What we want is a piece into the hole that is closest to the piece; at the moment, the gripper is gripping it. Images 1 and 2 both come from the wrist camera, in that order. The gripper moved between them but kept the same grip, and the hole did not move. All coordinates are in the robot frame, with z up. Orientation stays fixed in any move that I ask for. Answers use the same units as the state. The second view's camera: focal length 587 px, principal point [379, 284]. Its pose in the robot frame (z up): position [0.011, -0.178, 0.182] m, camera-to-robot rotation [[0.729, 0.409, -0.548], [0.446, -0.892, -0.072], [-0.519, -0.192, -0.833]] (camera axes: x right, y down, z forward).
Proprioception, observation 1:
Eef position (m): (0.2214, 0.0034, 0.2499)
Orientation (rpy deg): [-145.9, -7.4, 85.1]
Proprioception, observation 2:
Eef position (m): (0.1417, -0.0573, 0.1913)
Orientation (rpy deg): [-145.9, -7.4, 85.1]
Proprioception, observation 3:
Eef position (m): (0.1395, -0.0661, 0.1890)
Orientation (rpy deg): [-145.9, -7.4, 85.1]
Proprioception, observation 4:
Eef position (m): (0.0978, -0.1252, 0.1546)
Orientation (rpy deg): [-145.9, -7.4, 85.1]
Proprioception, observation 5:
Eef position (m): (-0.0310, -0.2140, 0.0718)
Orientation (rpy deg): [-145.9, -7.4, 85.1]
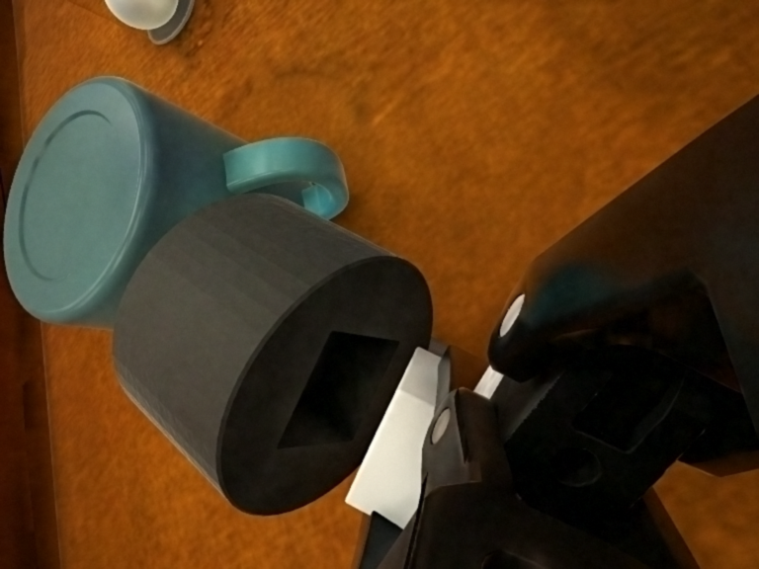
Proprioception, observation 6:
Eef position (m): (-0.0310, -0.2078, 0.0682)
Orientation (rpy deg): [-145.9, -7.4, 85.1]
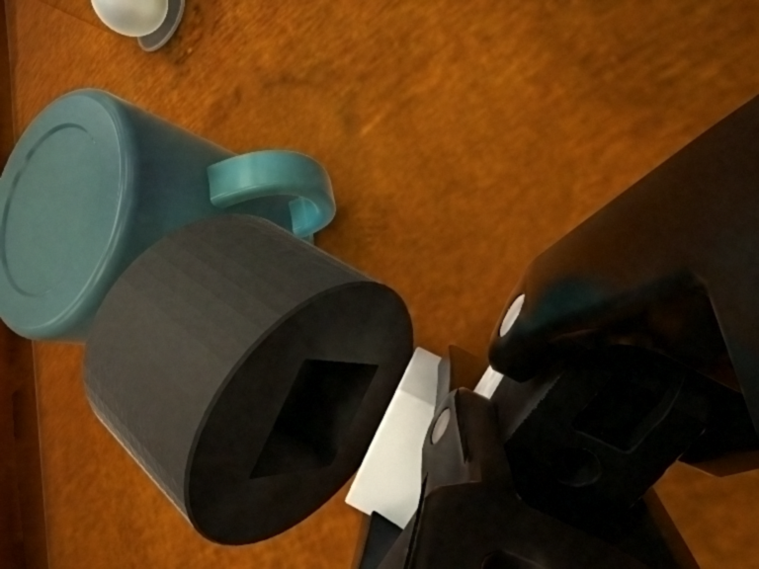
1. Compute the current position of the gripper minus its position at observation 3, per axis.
(-0.1705, -0.1417, -0.1208)
